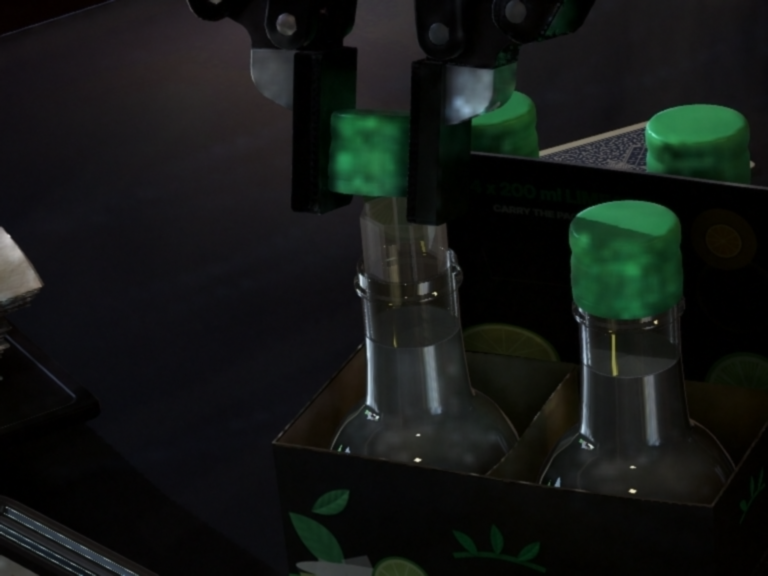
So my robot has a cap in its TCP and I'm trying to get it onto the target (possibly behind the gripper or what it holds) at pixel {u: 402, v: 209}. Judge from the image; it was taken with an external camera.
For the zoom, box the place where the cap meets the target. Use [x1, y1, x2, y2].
[270, 60, 480, 270]
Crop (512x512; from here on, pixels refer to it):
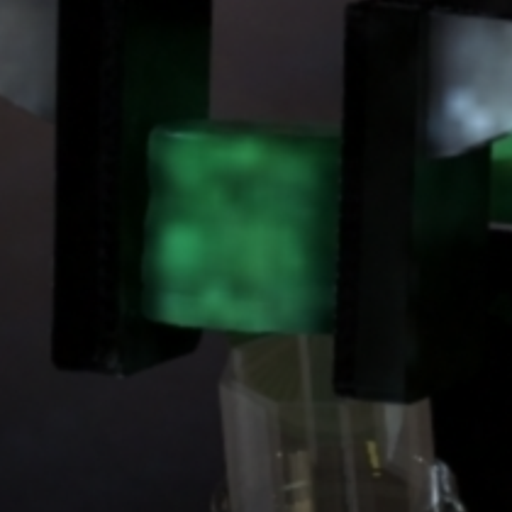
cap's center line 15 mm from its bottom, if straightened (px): [258, 178]
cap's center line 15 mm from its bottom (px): [278, 165]
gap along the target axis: 4.8 mm
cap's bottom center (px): [271, 321]
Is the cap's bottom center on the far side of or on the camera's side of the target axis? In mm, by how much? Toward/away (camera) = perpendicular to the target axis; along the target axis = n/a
far side, 0.5 mm
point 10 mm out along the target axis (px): [314, 270]
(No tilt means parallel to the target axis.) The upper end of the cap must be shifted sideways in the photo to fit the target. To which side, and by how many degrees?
Left, 8°
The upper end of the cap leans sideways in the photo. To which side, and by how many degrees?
Right, 8°
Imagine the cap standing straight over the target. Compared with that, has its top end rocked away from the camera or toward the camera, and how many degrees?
Away from the camera, 19 degrees.
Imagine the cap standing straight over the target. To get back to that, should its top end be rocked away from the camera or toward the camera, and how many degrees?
Toward the camera, 19 degrees.
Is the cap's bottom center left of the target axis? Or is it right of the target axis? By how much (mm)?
left, 4.5 mm
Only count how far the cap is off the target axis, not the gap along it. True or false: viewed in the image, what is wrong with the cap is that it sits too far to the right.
False
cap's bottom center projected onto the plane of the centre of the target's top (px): [275, 367]
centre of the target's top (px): [322, 365]
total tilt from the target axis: 21 deg
